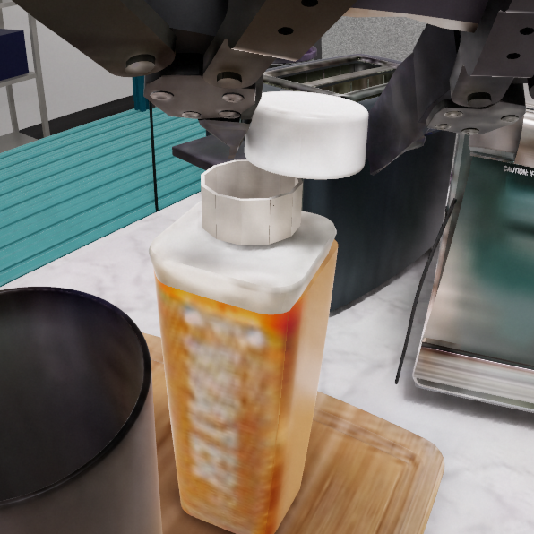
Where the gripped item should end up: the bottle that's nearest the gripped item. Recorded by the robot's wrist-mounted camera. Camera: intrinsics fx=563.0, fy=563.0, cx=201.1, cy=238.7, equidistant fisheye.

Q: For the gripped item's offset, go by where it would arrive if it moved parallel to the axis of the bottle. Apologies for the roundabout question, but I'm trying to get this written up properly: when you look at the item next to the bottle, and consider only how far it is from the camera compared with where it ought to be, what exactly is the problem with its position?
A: It's too close to the camera
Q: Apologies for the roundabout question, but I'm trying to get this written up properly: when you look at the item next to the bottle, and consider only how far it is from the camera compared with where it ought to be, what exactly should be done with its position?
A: Move it farther from the camera
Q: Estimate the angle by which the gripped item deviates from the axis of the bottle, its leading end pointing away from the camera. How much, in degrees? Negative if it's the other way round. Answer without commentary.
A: -4.4
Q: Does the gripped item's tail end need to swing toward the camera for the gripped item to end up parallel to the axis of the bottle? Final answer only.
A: Yes
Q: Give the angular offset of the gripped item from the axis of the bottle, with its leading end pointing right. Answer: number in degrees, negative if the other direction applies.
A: -3.0
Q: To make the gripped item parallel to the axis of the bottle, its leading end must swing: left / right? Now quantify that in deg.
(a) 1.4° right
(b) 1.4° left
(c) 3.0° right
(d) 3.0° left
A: c
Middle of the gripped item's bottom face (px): (304, 160)
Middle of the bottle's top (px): (251, 178)
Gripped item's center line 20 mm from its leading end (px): (309, 104)
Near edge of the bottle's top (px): (248, 201)
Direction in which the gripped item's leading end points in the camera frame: [-0.03, 0.90, 0.44]
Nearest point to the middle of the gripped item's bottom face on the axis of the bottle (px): (251, 157)
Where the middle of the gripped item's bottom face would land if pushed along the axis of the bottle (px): (303, 181)
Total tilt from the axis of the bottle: 5.3°
